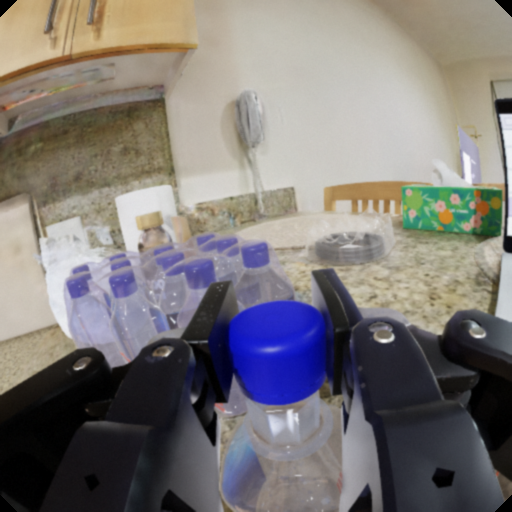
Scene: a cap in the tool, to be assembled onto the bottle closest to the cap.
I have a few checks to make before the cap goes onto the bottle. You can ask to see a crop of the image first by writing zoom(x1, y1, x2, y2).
zoom(230, 310, 380, 460)
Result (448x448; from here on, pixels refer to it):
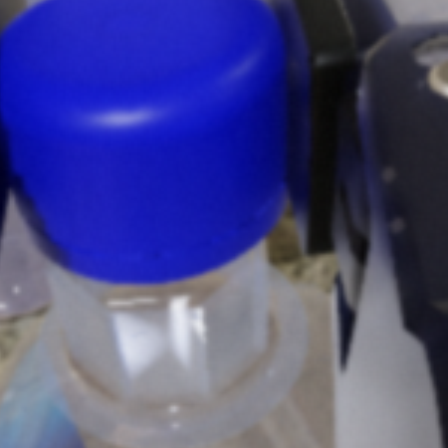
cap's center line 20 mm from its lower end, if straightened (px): x=132, y=34
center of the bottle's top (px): x=156, y=236
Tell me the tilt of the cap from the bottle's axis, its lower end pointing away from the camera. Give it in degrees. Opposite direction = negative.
-3
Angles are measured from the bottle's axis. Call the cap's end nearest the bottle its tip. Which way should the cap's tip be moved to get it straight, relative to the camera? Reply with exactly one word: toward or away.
away
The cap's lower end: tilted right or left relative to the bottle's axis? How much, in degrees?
right, 1°
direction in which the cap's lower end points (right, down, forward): [0.16, 0.96, 0.22]
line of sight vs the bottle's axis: 42°
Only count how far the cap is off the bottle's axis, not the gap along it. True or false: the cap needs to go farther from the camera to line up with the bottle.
False
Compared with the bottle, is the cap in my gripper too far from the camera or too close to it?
It's too far from the camera.
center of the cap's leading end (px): x=154, y=186
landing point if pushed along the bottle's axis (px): x=156, y=204
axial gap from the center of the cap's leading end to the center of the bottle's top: 2.8 mm
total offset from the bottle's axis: 4.9 mm
